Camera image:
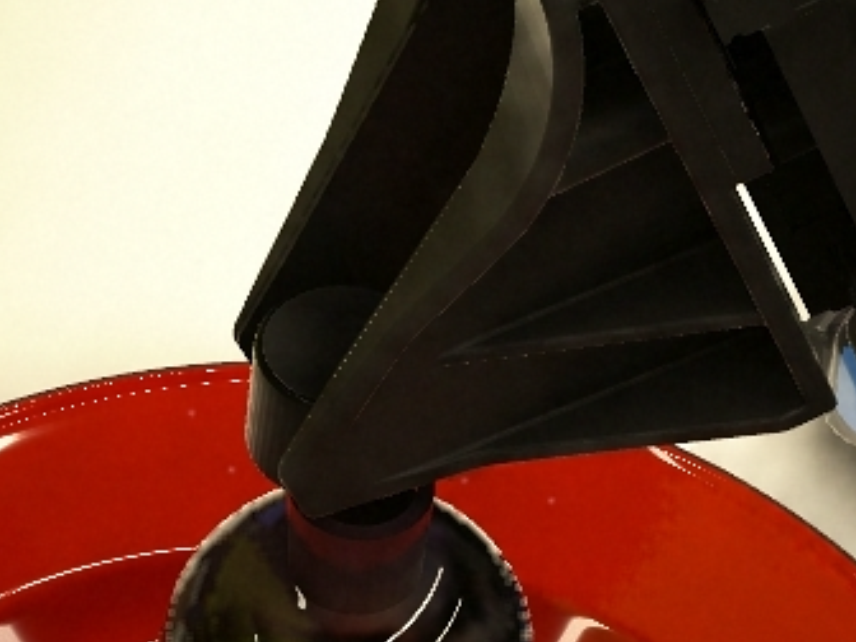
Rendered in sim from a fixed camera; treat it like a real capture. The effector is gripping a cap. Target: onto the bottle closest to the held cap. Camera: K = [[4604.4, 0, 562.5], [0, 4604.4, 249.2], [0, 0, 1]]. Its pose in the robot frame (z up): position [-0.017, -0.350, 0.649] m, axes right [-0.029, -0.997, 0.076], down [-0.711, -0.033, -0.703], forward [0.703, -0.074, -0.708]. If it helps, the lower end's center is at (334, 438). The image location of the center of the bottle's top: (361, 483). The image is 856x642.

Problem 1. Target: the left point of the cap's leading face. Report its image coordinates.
(244, 432)

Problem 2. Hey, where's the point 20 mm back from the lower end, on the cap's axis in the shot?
(342, 345)

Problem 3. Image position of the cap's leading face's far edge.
(338, 373)

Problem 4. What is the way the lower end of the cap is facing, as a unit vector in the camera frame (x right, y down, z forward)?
[-0.09, 0.71, 0.70]

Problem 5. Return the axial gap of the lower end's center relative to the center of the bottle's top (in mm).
3 mm

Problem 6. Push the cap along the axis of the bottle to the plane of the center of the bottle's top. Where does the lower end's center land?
(333, 452)

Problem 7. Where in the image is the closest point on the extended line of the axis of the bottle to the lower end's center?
(362, 469)

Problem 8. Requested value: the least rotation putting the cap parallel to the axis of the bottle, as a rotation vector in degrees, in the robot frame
[-1, 0, 0]

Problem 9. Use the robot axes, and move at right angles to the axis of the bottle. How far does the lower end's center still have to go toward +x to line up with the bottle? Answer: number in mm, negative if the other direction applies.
-6

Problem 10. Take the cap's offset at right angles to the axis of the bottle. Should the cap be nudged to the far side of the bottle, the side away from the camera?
No

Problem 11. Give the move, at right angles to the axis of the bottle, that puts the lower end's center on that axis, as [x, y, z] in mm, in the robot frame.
[-6.1, -4.2, 0.0]

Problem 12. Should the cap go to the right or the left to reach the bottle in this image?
The right

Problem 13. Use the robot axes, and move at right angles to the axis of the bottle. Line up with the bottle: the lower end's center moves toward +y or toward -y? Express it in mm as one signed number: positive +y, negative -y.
-4

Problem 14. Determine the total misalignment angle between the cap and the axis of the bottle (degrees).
0.9°
